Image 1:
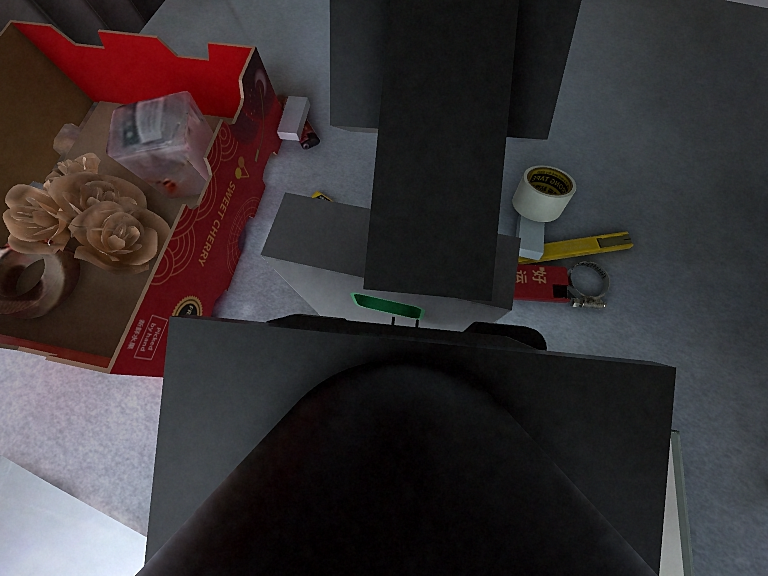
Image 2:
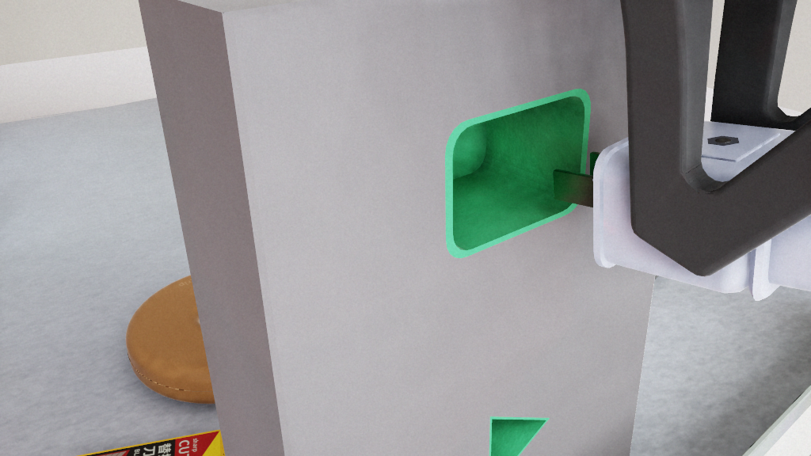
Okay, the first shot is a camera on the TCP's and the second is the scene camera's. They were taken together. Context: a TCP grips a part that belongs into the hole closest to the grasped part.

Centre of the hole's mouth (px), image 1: [387, 306]
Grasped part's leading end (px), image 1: [405, 319]
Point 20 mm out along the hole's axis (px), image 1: [378, 342]
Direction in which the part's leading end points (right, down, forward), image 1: [0.13, -0.91, 0.40]
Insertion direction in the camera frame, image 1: [0.24, -0.92, 0.30]
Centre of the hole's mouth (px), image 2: [521, 172]
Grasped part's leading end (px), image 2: [573, 174]
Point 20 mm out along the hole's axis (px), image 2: [601, 202]
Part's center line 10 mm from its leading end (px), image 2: [616, 182]
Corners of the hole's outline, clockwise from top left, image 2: [452, 130], [586, 91], [577, 205], [453, 256]
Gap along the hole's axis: 4.2 mm
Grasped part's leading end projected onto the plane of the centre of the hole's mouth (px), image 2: [557, 169]
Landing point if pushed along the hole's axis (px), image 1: [407, 312]
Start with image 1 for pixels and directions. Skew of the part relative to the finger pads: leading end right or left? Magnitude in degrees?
Unclear from this view: somewhere between 15° left and 41° right. A closer look or another angle would help.
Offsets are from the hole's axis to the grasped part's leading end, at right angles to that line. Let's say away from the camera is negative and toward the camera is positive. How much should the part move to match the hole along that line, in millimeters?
+1.7 mm
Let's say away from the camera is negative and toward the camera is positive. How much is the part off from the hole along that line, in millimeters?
-1.7 mm
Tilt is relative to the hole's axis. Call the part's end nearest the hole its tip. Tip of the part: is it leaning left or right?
Left.
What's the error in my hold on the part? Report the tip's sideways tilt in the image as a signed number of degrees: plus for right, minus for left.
-6°
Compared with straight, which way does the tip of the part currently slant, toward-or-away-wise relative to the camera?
Away from the camera
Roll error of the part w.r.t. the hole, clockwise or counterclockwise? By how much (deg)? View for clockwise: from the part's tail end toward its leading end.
0°
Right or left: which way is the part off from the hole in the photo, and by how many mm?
Right, 11.0 mm
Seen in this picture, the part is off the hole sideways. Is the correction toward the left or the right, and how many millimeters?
Toward the left, 11.0 mm
